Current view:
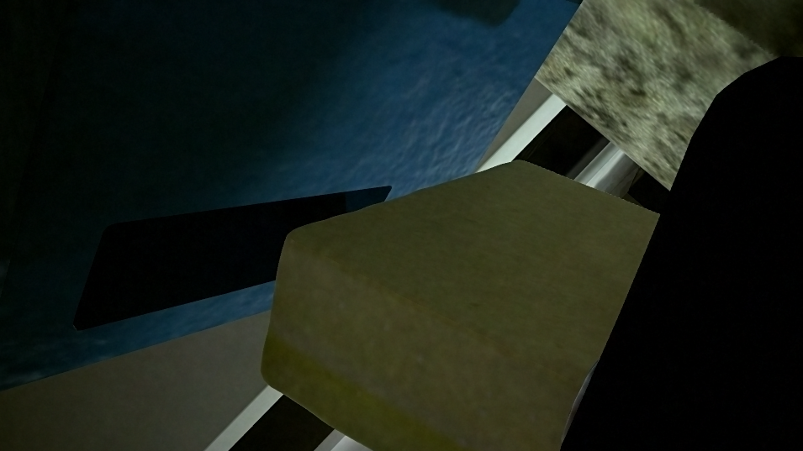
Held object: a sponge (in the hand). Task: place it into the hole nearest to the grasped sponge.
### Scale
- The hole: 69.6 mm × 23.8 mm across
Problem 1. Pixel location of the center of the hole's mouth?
[257, 247]

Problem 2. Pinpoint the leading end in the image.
[408, 245]

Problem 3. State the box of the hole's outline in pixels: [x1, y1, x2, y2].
[67, 184, 394, 334]

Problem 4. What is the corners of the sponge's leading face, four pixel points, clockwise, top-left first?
[276, 228], [514, 155], [483, 254], [249, 381]

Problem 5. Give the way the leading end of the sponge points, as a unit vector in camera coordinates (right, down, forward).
[-0.83, -0.40, 0.40]

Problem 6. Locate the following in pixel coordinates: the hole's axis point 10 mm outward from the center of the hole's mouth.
[288, 282]

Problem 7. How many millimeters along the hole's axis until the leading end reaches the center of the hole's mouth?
28.2 mm

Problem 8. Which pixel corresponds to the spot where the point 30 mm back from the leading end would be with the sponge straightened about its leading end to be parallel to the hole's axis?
[545, 380]

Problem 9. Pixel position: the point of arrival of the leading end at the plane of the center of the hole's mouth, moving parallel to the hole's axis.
[301, 138]

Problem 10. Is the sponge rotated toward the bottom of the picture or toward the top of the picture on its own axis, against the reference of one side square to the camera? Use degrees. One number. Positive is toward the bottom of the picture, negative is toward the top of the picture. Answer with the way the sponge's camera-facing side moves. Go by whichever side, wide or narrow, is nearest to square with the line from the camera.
26

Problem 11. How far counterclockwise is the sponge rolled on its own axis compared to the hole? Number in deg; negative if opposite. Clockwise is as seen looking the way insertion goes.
2

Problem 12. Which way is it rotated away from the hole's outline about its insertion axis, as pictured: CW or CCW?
CCW

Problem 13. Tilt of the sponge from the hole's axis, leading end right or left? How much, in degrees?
left, 16°

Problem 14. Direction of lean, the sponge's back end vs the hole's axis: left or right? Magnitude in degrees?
right, 16°

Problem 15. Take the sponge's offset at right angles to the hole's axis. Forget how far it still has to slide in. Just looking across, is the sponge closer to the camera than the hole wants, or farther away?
closer

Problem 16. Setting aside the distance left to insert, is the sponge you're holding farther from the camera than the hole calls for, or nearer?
Nearer

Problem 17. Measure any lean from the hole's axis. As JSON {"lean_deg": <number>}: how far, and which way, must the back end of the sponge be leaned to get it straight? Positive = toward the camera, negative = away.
{"lean_deg": -6}

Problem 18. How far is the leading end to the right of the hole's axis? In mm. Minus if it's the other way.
19.4
